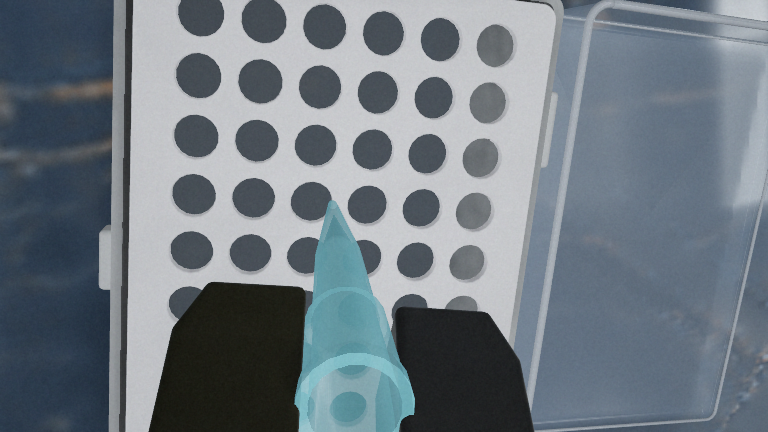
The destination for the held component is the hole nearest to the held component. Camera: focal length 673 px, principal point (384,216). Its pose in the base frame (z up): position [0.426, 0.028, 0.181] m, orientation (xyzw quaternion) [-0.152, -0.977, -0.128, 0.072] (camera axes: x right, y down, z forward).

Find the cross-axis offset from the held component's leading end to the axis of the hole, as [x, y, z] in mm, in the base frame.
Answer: [3.3, -0.1, 0.0]
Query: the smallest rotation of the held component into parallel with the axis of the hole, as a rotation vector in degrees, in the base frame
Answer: [-1, -5, 0]
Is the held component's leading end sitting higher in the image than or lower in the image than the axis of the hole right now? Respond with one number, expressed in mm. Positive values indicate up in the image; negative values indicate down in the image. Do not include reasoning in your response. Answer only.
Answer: +1
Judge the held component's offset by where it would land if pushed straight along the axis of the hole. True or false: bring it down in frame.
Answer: True
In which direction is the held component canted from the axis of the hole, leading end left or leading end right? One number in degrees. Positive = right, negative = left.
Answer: +5
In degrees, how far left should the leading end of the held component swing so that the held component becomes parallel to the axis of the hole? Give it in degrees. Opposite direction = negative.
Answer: +5
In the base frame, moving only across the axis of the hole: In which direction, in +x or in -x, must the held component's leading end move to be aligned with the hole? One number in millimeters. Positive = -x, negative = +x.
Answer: -3
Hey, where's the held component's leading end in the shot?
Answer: (332,204)
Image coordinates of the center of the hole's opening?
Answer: (311,202)
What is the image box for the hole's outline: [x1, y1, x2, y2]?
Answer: [290, 182, 332, 223]
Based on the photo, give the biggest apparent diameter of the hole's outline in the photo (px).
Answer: 42
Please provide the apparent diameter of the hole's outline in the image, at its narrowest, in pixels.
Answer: 41
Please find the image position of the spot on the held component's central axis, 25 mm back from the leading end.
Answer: (337,244)
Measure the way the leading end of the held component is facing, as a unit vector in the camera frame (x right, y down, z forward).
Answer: [-0.10, -0.24, 0.97]
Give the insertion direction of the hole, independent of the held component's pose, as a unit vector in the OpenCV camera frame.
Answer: [-0.18, -0.23, 0.96]
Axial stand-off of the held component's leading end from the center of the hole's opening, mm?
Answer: Unclear when looking along the axis: about 2 to 15 mm. A look from the side would settle it.
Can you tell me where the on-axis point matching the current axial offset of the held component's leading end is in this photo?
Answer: (314,210)
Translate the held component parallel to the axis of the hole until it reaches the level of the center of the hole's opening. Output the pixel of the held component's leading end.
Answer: (329,197)
